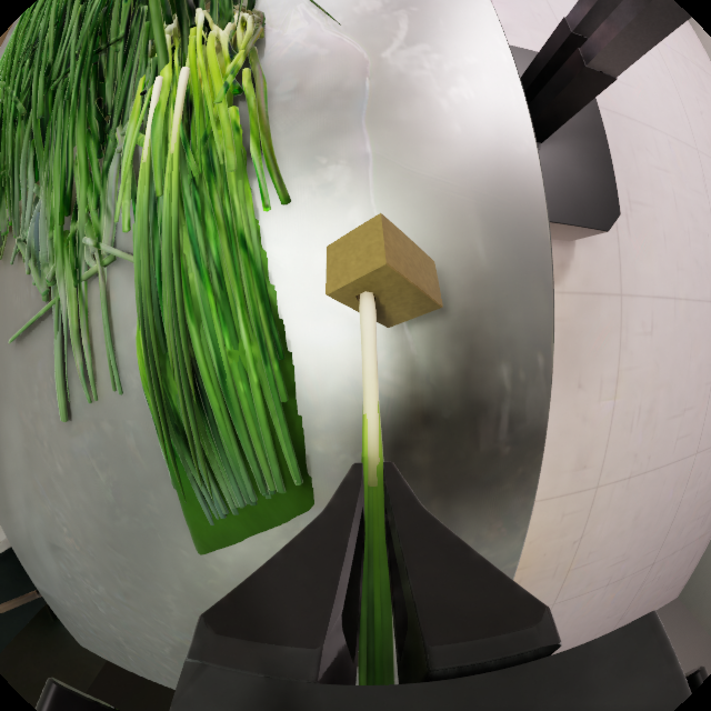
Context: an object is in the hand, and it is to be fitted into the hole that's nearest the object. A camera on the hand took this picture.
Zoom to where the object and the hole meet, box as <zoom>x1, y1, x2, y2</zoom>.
<zoom>310, 260, 430, 380</zoom>
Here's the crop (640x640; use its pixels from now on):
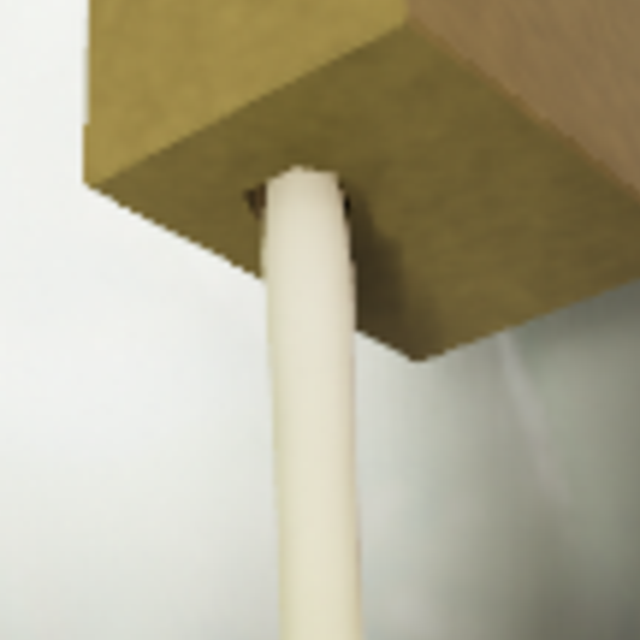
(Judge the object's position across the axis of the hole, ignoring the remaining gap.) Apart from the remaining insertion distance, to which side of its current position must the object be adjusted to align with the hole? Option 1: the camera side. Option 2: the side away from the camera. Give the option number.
2
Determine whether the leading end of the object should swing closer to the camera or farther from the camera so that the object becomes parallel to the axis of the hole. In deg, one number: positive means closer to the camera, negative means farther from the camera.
1
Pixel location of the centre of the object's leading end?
(304, 175)
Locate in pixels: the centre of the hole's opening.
(297, 201)
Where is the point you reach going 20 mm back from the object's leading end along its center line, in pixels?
(313, 405)
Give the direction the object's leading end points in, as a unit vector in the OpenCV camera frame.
[-0.02, -0.93, 0.38]
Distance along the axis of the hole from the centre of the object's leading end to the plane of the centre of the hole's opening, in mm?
1.0 mm
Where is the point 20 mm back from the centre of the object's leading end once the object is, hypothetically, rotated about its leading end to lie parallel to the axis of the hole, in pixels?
(316, 407)
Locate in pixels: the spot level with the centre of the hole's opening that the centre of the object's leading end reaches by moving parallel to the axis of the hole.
(303, 164)
